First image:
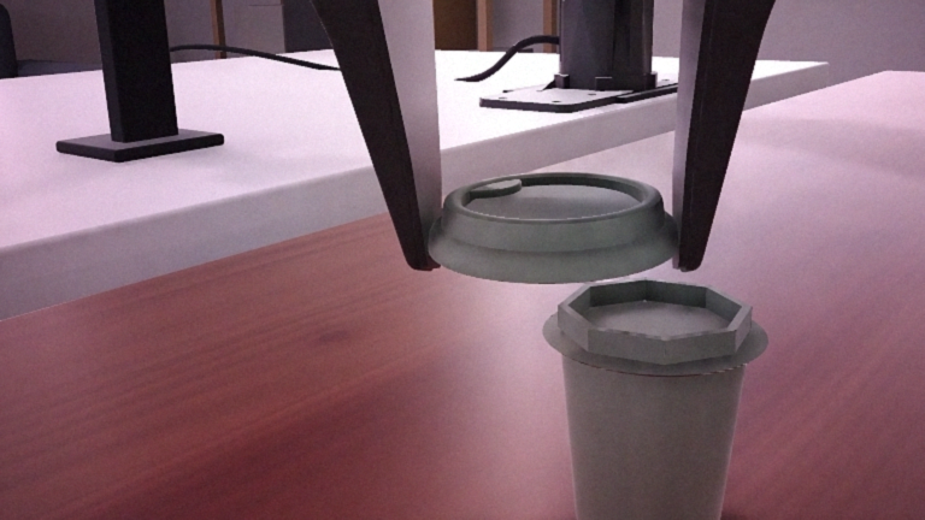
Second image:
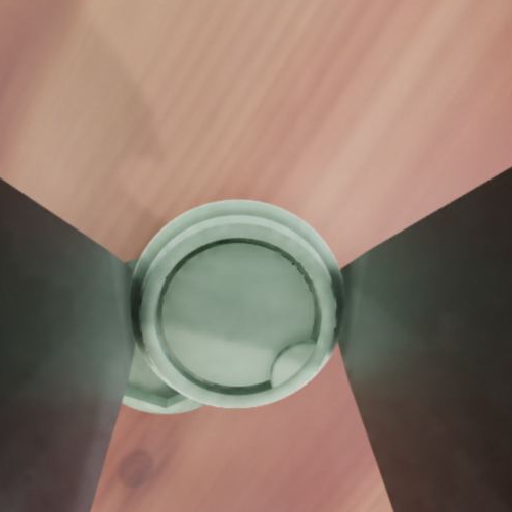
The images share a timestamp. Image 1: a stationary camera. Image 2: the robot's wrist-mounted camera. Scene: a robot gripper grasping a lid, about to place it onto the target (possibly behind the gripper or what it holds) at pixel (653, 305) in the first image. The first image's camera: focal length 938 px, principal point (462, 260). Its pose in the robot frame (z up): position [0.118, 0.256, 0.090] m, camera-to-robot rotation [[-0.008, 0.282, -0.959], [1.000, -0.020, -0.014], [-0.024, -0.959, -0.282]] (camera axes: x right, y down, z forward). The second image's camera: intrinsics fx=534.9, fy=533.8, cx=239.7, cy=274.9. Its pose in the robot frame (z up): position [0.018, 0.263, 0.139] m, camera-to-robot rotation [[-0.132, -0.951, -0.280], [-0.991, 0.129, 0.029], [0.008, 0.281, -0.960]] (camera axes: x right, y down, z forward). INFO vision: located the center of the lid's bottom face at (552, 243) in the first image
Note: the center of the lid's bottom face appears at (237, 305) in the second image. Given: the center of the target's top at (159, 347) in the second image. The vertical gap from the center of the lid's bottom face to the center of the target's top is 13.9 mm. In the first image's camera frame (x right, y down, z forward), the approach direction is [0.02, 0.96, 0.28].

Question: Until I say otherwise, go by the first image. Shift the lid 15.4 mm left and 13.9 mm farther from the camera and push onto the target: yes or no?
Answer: No. That move goes the wrong way. Move the lid 15.4 mm right and 13.9 mm farther from the camera. Then push it straight on.

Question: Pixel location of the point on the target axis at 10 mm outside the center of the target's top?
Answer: (655, 245)

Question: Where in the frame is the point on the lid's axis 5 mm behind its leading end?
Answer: (551, 210)

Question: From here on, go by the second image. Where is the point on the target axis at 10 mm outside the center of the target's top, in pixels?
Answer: (152, 369)

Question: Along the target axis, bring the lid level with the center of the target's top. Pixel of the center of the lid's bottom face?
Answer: (237, 281)

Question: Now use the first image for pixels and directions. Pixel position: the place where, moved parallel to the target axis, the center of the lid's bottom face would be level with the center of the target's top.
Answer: (552, 333)

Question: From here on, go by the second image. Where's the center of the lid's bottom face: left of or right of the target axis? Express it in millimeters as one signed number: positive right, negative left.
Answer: 12.5

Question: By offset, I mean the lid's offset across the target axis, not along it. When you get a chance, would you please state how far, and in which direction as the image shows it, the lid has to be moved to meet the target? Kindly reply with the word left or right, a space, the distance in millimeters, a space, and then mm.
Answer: left 12.5 mm
